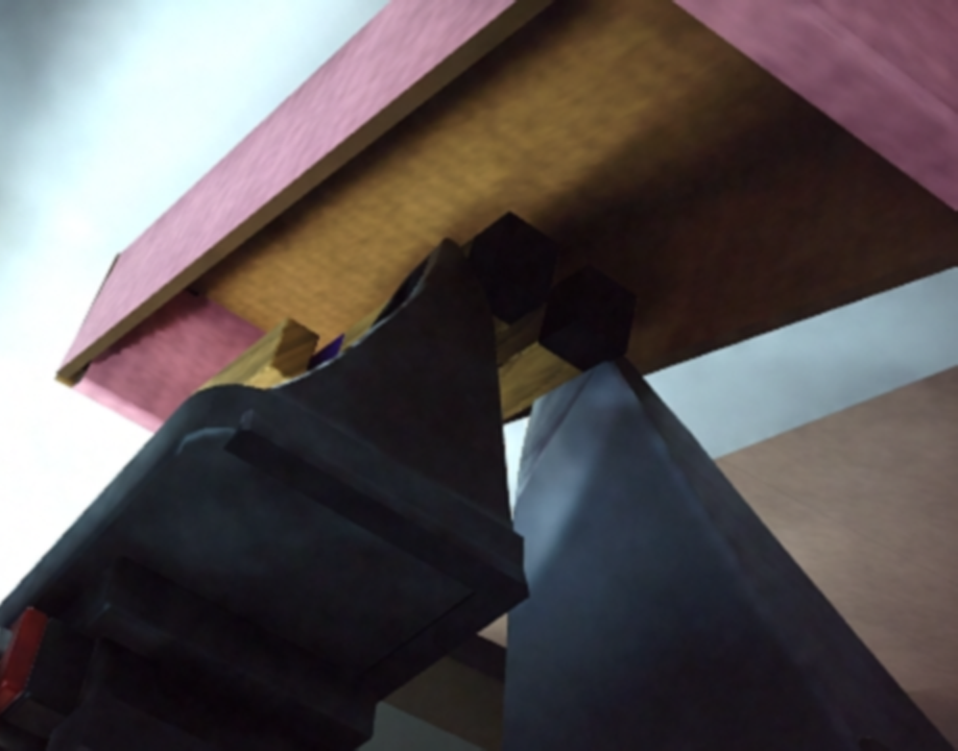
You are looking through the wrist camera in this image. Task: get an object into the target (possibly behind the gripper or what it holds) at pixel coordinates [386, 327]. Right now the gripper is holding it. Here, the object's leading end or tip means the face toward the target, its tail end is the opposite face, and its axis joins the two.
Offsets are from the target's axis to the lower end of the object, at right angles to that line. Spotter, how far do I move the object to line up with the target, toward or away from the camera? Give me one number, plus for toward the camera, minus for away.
+2.4 mm

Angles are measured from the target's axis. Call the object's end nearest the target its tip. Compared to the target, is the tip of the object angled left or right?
Left.

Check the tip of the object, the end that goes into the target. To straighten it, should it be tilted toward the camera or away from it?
Toward the camera

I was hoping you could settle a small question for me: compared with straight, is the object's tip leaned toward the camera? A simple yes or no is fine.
No
